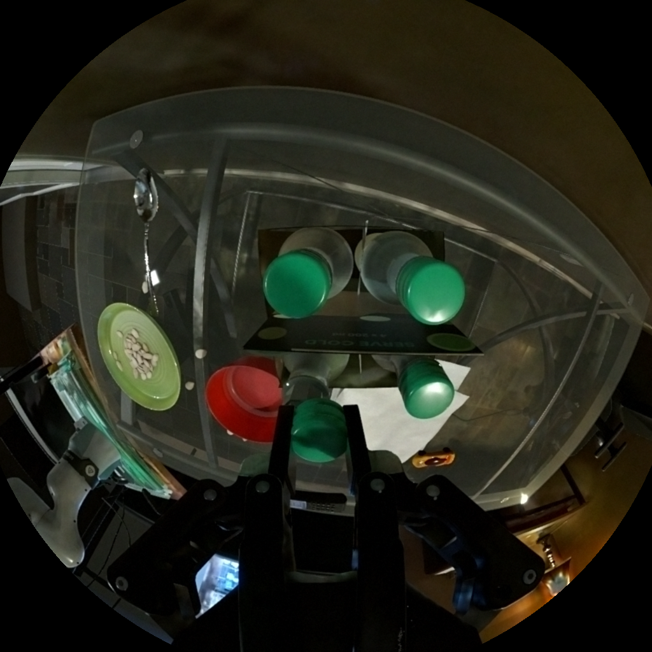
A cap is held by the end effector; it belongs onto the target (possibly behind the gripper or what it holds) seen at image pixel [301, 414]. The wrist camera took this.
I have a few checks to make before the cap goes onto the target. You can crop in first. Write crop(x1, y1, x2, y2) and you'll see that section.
crop(270, 360, 390, 480)
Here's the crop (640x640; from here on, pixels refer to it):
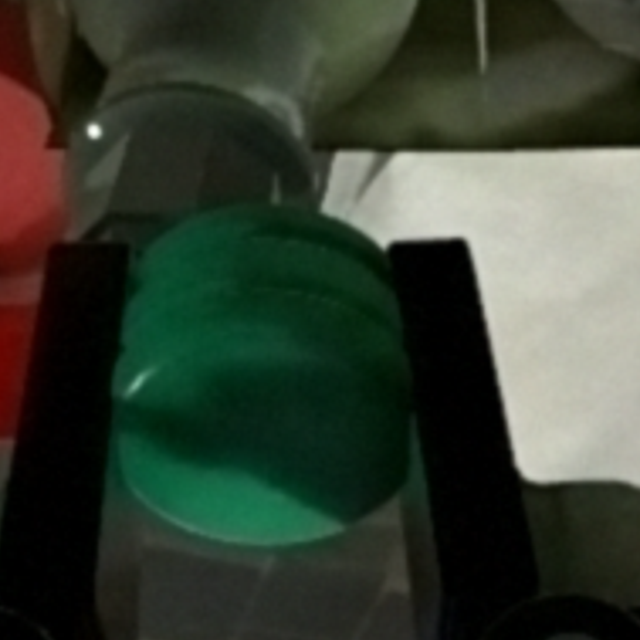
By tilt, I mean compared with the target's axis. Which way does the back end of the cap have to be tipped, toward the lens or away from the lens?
Away from the lens
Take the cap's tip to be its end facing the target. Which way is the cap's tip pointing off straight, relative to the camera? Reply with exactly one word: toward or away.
away
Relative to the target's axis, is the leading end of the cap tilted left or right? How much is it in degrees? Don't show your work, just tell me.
left, 4°
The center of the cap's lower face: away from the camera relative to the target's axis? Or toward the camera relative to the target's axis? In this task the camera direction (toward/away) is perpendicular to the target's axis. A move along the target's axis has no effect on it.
toward
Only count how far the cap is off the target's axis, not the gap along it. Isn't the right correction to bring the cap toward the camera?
No
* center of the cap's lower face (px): x=266, y=318
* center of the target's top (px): x=165, y=292
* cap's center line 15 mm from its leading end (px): x=264, y=436
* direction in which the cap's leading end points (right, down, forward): [-0.01, -0.30, 0.95]
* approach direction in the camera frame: [0.06, -0.36, 0.93]
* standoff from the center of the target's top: 4.4 mm
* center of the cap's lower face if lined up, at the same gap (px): x=158, y=324
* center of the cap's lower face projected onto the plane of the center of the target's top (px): x=270, y=285
